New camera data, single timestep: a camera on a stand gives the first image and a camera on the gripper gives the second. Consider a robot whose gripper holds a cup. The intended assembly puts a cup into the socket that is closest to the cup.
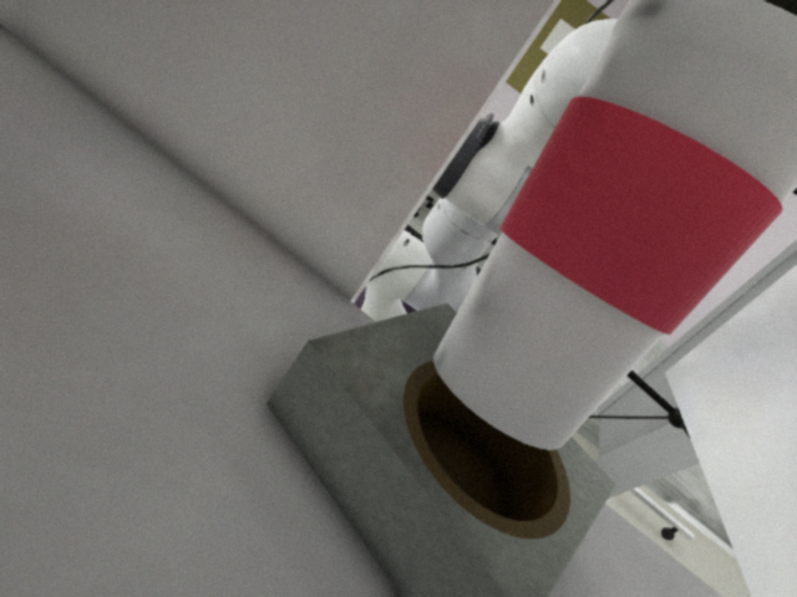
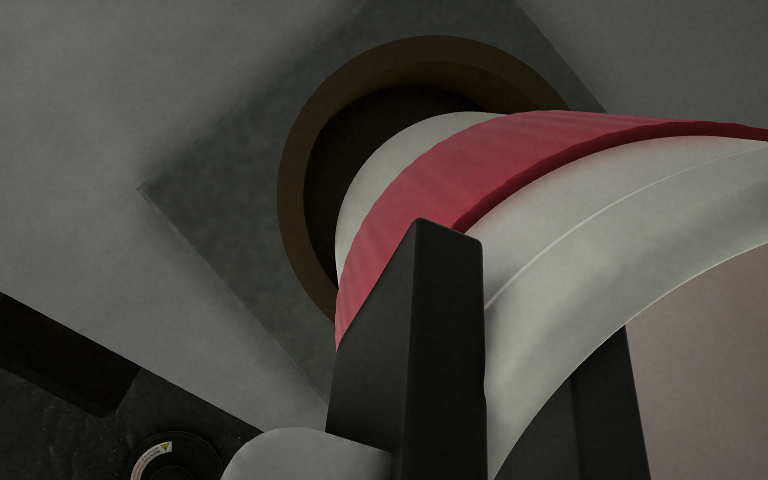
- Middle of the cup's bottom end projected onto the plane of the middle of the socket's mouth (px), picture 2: (451,243)
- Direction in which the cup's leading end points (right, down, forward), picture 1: [-0.49, 0.82, 0.28]
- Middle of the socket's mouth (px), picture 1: (489,438)
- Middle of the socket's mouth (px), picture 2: (441,198)
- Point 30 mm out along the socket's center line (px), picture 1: (533,397)
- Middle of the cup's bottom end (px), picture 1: (497,395)
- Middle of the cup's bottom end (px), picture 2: (465,242)
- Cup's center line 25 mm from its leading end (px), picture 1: (529,351)

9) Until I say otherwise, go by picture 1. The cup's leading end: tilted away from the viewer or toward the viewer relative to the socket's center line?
Toward

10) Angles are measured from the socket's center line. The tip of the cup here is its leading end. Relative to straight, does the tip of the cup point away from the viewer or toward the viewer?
toward
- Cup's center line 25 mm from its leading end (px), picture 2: (489,267)

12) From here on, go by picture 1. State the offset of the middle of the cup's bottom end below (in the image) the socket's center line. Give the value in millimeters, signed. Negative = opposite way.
-11

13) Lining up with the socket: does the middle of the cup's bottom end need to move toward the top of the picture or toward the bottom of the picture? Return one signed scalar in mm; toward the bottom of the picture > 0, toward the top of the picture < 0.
11
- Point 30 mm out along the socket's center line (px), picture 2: (469,189)
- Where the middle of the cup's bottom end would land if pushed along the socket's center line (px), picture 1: (478,414)

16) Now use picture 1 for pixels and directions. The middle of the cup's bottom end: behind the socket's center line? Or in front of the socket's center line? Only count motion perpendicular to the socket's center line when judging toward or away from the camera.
Behind

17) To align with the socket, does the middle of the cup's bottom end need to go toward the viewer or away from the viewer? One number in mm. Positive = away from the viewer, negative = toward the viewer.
-7

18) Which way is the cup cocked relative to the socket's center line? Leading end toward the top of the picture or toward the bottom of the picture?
Down

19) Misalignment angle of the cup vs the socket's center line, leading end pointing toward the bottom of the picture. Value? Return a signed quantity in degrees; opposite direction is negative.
9

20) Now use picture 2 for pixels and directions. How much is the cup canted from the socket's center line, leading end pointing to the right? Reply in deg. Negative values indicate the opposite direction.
1

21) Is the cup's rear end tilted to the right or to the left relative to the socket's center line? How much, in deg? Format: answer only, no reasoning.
Left, 1 degree
